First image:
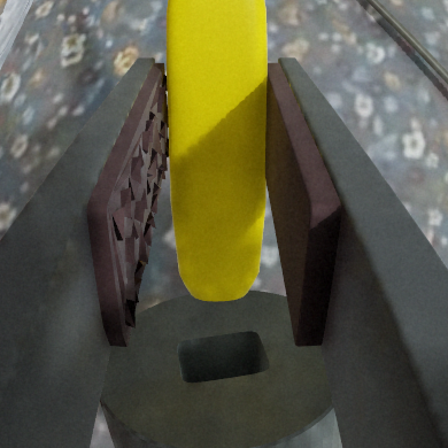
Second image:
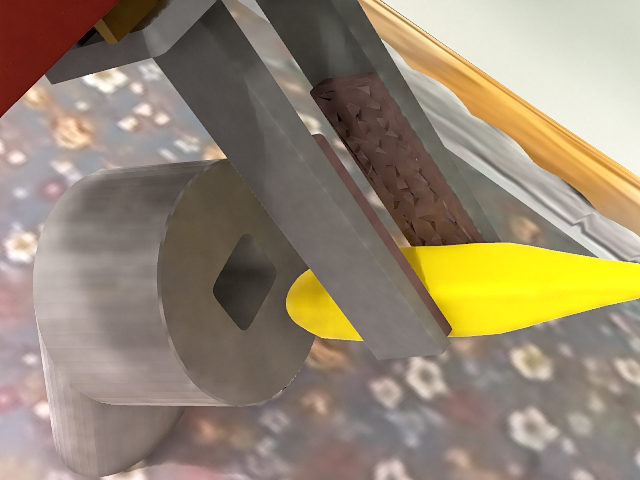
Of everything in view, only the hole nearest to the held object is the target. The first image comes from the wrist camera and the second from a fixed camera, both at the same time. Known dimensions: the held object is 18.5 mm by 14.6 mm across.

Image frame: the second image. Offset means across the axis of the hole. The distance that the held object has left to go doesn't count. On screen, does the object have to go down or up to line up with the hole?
Up
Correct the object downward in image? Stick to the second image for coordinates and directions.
No
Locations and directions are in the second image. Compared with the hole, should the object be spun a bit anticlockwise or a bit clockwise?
anticlockwise
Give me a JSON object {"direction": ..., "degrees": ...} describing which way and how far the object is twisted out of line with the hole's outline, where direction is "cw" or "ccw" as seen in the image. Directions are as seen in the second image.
{"direction": "cw", "degrees": 6}
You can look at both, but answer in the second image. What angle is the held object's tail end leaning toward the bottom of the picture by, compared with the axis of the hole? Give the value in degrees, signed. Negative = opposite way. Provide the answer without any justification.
-1
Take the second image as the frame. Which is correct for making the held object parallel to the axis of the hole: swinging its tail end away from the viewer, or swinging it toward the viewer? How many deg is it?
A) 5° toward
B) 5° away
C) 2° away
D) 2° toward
B
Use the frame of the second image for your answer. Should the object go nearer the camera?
Yes
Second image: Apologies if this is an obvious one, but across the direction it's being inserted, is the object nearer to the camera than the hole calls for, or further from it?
further
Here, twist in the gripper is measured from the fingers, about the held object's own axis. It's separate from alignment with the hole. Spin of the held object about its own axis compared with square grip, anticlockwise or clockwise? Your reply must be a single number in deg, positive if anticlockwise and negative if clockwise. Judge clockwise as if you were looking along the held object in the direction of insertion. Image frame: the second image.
3
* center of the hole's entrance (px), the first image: (221, 355)
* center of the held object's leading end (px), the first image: (218, 287)
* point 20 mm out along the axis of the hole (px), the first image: (214, 284)
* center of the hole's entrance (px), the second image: (245, 281)
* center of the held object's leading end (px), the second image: (305, 298)
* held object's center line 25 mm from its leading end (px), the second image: (383, 294)
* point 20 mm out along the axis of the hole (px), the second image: (310, 279)
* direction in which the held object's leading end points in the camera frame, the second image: [-0.71, 0.05, 0.71]
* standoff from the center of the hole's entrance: 16 mm
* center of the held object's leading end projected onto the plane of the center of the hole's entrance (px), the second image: (254, 299)
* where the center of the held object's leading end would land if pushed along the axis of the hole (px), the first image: (223, 341)
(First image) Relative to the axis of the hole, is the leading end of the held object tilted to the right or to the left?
left
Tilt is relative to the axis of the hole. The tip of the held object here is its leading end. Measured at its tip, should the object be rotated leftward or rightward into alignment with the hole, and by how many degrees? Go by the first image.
Rightward, 3°
